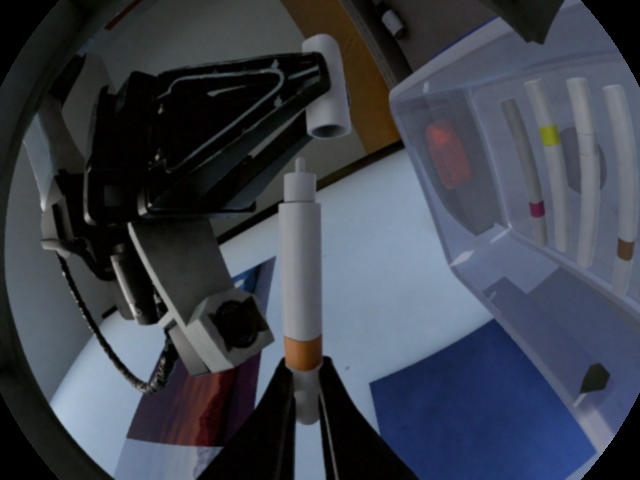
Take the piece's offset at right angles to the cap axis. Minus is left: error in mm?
-10 mm

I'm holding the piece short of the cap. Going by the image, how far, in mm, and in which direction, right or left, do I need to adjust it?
10 mm, right

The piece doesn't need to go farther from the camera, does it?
No, it doesn't.

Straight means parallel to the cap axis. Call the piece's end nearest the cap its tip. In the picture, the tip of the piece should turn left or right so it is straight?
left
